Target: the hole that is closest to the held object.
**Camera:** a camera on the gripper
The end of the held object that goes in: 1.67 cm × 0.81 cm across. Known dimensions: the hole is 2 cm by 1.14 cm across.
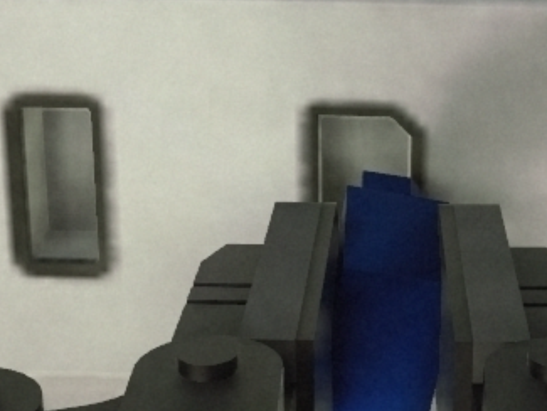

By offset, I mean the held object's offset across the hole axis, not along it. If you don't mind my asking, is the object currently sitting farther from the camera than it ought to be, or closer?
farther
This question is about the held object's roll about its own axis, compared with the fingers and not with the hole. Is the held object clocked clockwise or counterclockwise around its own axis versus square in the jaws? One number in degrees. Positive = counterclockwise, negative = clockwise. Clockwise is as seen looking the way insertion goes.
-9
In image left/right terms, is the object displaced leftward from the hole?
No
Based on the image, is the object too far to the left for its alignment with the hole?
No
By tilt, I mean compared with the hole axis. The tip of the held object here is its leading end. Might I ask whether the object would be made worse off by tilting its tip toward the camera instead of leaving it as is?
Yes
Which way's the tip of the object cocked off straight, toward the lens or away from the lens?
Toward
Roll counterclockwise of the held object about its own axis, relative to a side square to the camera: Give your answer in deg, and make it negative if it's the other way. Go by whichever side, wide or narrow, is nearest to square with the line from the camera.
-10
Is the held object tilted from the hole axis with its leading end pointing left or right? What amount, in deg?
1 degree left
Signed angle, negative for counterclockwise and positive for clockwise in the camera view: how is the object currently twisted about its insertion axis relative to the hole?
9°
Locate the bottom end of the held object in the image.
(383, 233)
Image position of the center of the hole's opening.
(364, 193)
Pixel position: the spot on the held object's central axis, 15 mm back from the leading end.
(383, 302)
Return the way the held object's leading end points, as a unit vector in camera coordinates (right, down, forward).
[-0.04, -0.46, 0.89]
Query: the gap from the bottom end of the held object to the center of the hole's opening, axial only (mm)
3.3
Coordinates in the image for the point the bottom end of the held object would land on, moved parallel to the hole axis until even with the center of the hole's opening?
(383, 223)
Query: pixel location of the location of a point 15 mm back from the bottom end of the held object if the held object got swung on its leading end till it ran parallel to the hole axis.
(382, 284)
